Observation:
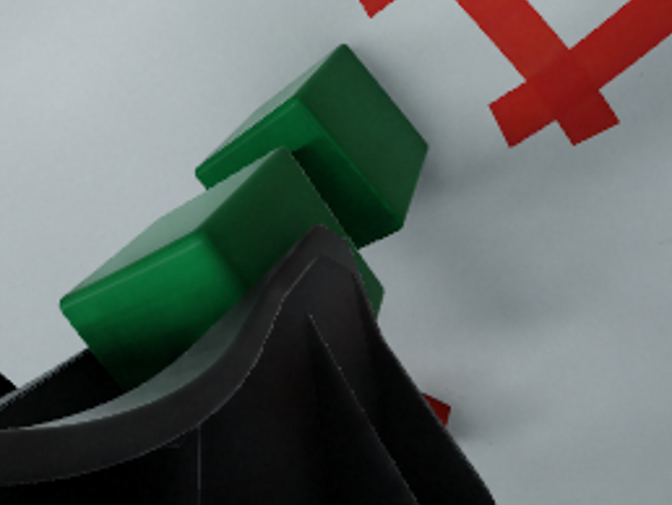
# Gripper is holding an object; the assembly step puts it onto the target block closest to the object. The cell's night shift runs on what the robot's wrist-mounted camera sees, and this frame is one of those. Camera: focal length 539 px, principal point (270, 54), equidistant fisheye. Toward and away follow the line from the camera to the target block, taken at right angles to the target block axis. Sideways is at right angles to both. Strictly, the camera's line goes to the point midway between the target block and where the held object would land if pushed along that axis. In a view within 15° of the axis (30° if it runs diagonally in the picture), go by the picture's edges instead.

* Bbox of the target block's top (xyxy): [189, 99, 403, 283]
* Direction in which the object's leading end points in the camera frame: [0.34, -0.17, 0.93]
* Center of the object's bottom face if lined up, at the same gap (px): (265, 238)
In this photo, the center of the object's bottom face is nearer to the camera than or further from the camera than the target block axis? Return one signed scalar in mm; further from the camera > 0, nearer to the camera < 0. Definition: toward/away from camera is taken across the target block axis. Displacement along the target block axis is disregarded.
5.5
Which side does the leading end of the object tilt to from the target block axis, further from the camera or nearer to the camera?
Further
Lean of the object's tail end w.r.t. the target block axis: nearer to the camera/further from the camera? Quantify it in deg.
12 deg nearer
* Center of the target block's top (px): (289, 203)
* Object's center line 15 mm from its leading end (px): (247, 283)
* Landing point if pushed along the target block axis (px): (291, 219)
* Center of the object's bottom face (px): (267, 255)
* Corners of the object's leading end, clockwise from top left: (158, 218), (286, 142), (388, 289), (251, 343)
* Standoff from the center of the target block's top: 17.5 mm
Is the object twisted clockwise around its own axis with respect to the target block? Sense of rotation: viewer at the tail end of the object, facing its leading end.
Yes
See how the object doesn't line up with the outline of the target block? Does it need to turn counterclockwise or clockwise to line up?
counterclockwise
